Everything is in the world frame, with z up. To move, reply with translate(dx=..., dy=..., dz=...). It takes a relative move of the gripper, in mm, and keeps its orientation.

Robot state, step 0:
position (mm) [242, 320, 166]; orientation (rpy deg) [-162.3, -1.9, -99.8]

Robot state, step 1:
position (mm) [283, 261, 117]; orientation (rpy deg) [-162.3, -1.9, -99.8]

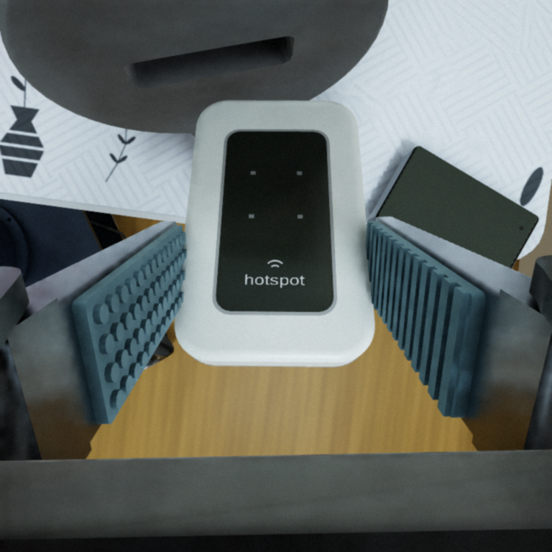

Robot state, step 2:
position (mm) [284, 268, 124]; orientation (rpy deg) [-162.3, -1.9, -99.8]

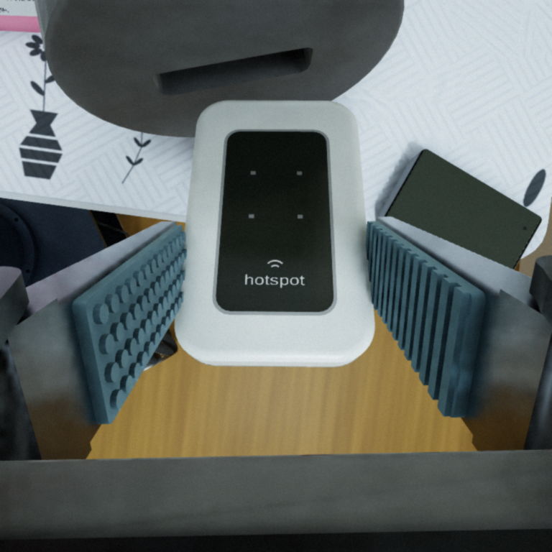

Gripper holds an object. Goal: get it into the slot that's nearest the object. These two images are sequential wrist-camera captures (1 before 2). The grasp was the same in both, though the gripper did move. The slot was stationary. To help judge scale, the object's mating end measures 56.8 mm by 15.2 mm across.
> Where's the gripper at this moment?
[284, 268, 124]
